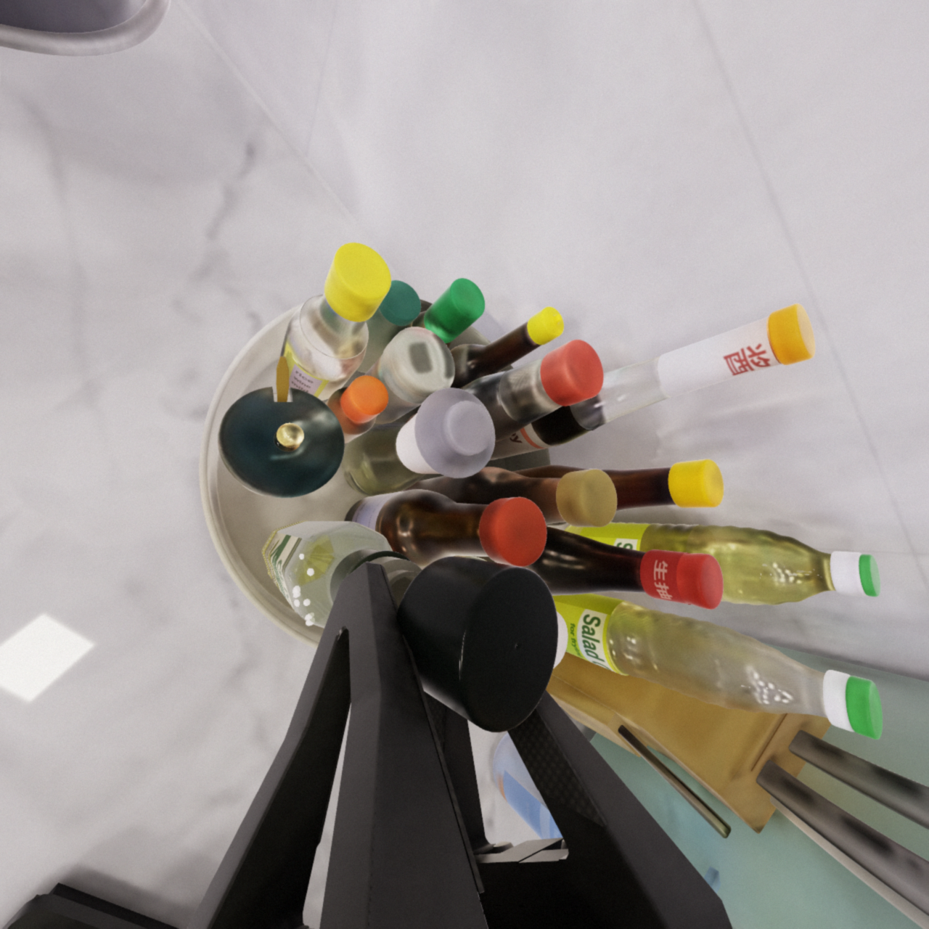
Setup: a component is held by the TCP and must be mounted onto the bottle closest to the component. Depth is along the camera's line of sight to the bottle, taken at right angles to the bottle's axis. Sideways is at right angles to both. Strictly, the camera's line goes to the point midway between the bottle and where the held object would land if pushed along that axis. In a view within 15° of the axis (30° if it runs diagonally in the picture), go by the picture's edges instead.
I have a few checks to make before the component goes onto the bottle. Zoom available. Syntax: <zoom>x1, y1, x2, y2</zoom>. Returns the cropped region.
<zoom>340, 470, 590, 720</zoom>
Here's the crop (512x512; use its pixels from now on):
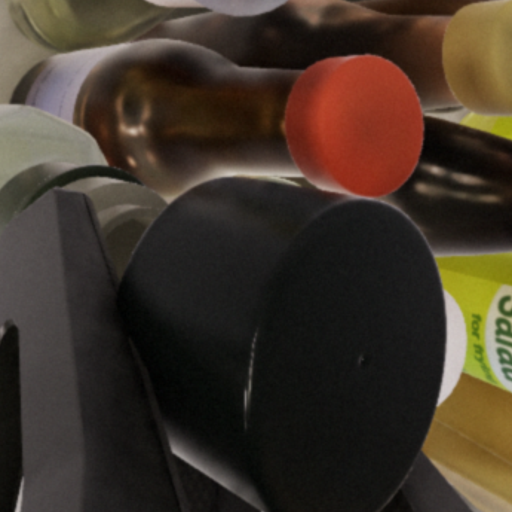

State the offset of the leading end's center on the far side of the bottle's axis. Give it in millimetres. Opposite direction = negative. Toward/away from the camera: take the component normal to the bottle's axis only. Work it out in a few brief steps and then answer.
Leading end at [219, 306], bottle at [140, 273]
Gap along the axis ≈ 26.2 mm
Pushed straight on, it lands at [132, 264]
Its miss has a component of 10.7 px toward the camera
Scale that way ≈ 5.97 px/mm
Offset = 10.7 / 5.97 = 1.8 mm
Answer: -1.8

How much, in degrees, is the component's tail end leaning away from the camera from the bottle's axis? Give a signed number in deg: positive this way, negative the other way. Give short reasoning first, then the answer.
Leading end at [219, 306]
20 mm back along its center line: [347, 354]
If it were straight, that would be at [322, 354]
The difference has a component of 26.3 px away from the camera
At about 7.93 px/mm, that's 26.3 / 7.93 = 3.3 mm
Its tail end leans asin(3.3 / 20) = 9° that way, so its leading end points toward the camera
Answer: +9
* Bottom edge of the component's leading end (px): [166, 445]
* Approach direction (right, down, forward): [-0.54, 0.13, 0.83]
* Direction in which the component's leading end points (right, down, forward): [-0.67, 0.08, 0.73]
